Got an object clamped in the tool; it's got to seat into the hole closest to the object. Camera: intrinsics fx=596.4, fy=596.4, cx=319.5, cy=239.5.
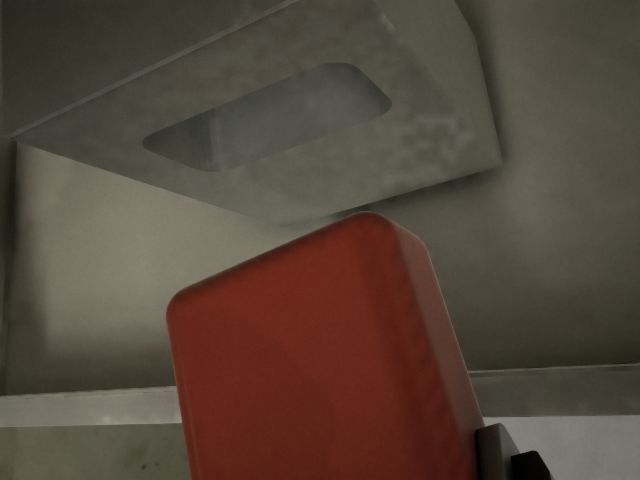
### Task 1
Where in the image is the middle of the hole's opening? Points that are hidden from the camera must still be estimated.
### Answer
(266, 126)

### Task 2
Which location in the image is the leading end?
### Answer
(289, 259)

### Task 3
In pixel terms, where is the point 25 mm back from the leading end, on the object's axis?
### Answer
(312, 354)

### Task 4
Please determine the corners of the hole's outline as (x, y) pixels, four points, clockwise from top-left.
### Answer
(129, 143), (343, 54), (401, 109), (212, 175)

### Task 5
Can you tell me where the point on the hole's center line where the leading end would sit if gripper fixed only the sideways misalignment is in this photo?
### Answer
(282, 261)

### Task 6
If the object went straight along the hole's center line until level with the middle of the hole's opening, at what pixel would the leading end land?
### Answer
(272, 122)

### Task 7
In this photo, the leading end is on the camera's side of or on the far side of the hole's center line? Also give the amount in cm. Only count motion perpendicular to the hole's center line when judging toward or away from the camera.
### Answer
0.16 cm to the camera's side

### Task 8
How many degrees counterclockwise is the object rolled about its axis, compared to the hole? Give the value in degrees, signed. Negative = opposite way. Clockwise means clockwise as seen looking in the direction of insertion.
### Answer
-0.5

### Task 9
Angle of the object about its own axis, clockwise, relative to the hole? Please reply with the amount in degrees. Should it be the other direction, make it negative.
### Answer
0.5

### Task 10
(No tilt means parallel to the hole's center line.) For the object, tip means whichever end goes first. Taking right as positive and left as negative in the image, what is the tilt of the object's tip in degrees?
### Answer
-5.9°

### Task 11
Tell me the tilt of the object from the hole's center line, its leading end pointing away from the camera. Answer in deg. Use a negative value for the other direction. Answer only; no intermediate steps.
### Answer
6.1

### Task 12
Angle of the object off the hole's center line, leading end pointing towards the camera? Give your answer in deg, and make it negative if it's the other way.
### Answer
-6.1
